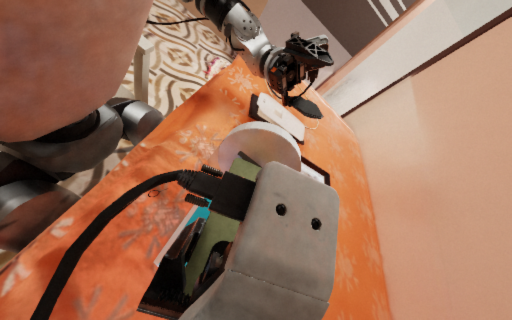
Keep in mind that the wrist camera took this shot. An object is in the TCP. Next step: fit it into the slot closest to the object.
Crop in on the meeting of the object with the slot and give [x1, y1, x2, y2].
[210, 120, 310, 220]
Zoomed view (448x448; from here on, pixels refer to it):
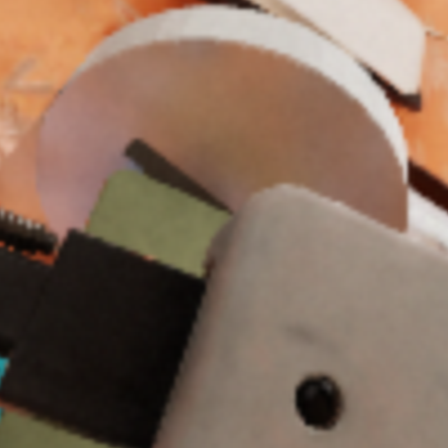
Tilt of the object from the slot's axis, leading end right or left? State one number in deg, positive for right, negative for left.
+1
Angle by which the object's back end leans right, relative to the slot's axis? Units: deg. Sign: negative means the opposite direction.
-1
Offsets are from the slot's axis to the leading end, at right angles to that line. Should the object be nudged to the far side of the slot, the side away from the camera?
Yes
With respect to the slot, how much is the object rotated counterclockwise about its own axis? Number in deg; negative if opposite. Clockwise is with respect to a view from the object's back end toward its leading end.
+15
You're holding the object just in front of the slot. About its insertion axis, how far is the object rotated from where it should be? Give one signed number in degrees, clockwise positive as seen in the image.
-15°
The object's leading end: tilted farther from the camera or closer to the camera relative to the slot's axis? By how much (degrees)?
Closer, 11°
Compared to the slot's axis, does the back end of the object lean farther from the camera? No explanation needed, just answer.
Yes
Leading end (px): [212, 212]
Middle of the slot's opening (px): [213, 210]
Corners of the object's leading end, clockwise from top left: [125, 163], [306, 247], [295, 258], [117, 177]
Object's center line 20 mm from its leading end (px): [198, 261]
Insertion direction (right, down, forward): [0.19, -0.60, 0.78]
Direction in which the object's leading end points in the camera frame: [0.24, -0.73, 0.65]
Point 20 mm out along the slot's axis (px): [202, 250]
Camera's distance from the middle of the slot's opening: 24.4 cm
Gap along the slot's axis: 5.7 mm
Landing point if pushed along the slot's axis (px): [215, 201]
